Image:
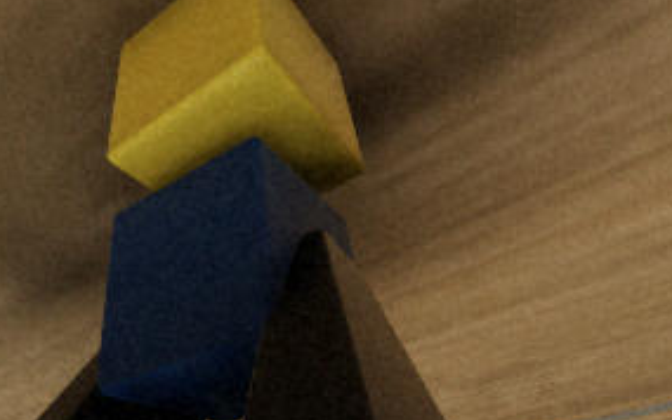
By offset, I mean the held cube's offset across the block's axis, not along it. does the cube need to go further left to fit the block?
no
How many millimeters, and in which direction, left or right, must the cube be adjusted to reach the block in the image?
2 mm, right
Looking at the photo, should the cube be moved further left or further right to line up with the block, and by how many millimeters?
Further right, 2 mm
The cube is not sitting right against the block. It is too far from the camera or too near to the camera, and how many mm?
Too far from the camera, by 5 mm.
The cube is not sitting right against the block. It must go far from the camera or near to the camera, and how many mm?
Near to the camera, by 5 mm.
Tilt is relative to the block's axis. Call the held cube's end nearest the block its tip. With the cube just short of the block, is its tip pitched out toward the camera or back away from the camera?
Out toward the camera
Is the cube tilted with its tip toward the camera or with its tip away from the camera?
It's tilted 3° with its tip toward the camera.
